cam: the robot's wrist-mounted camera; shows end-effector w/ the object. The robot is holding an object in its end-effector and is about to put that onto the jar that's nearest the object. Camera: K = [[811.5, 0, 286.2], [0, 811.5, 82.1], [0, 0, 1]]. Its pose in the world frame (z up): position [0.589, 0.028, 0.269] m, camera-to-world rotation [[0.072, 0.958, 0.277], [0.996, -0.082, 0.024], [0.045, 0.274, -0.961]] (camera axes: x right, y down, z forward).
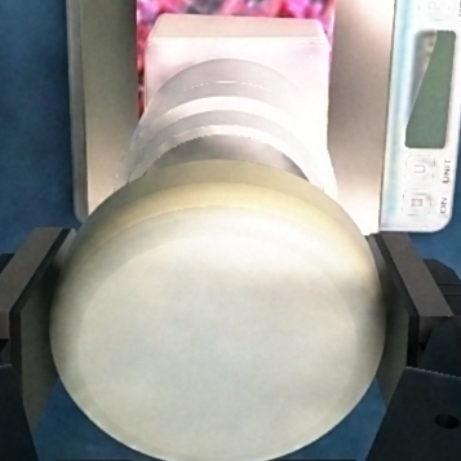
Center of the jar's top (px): (224, 225)
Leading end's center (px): (221, 297)
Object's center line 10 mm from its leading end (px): (219, 335)
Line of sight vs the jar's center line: 26°
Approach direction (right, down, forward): [-0.05, -0.27, 0.96]
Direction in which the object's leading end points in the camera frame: [-0.05, -0.38, 0.92]
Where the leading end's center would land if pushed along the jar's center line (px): (225, 227)
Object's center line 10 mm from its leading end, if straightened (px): (219, 330)
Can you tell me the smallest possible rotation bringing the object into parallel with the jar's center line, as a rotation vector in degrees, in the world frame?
[0, -6, 0]
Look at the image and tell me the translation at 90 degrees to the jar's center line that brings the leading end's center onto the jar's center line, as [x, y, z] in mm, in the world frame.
[-0.4, -0.2, 0.0]
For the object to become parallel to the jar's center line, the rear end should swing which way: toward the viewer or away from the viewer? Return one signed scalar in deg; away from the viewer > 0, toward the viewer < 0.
-6
